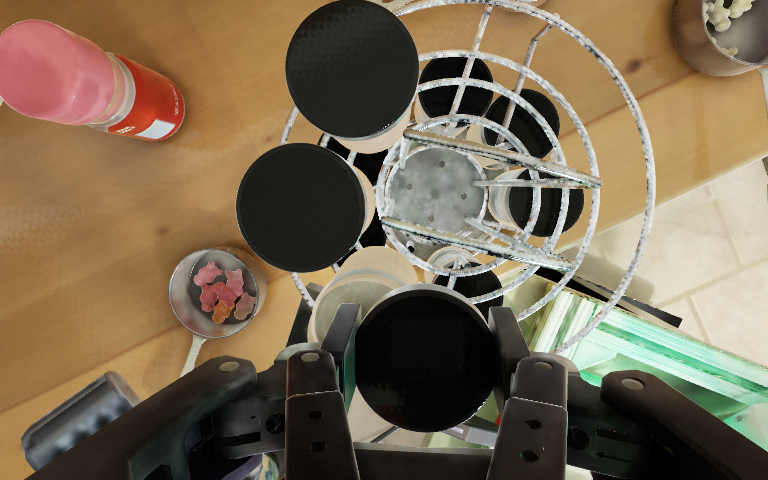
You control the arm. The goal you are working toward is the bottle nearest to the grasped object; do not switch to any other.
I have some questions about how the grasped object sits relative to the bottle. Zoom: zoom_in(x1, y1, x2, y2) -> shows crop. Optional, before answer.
zoom_in(270, 140, 580, 450)
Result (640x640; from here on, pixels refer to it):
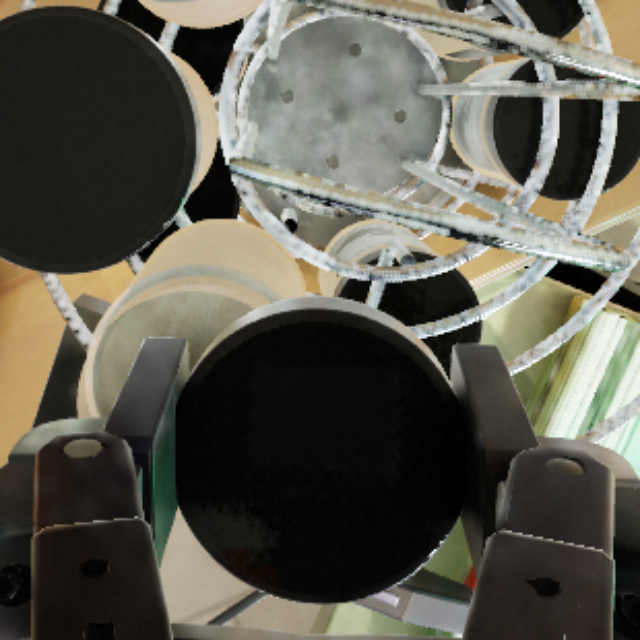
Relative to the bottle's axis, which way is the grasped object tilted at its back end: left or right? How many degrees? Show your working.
Leading end at (318, 435)
10 mm back along its center line: (317, 454)
If it were straight, that would be at (321, 457)
The difference has a component of 4.4 px left
At about 6.68 px/mm, that's 4.4 / 6.68 = 0.7 mm
Its back end leans asin(0.7 / 10) = 4° that way, so its leading end points right
Answer: left, 4 degrees
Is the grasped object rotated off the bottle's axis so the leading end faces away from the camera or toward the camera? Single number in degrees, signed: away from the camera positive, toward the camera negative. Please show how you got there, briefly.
If it were straight, the grasped object would be seen about 19° from end-on
It's seen about 17° from end-on
Its back end leans 19 - 17 = 2° toward the camera, so its leading end points away from the camera
Answer: 2
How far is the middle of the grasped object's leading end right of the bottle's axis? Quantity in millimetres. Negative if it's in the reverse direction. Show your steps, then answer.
Leading end at (318, 435), bottle at (199, 384)
Gap along the axis ≈ 23.3 mm
Pushed straight on, it lands at (311, 392)
Its miss has a component of 112.6 px right
Scale that way ≈ 5.45 px/mm
Offset = 112.6 / 5.45 = 20.7 mm
Answer: 20.7
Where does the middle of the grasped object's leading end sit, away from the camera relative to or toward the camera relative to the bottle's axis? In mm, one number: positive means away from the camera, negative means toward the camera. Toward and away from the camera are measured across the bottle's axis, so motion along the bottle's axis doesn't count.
0.4
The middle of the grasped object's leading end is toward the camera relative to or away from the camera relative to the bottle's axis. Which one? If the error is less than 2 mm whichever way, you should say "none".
none
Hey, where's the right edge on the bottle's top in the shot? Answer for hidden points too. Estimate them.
(302, 389)
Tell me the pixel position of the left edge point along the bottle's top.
(97, 379)
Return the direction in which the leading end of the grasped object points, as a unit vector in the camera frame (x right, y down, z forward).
[0.10, -0.07, 0.99]
